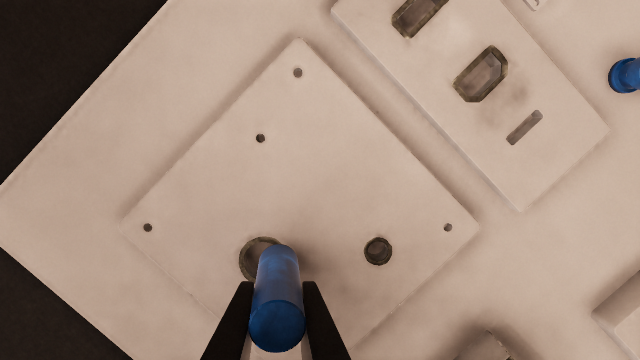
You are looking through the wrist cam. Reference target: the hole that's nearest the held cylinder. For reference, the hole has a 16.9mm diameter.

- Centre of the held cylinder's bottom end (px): [278, 262]
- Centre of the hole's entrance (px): [263, 261]
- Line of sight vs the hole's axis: 22.2°
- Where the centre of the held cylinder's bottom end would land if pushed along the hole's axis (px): [279, 257]
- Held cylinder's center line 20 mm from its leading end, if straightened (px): [272, 282]
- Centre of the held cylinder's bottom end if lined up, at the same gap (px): [261, 266]
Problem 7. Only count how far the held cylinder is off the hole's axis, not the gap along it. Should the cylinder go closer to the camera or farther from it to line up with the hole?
Farther
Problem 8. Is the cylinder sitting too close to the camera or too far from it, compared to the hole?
Too close
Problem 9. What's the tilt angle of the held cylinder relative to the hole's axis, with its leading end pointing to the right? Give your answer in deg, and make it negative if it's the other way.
-5.3
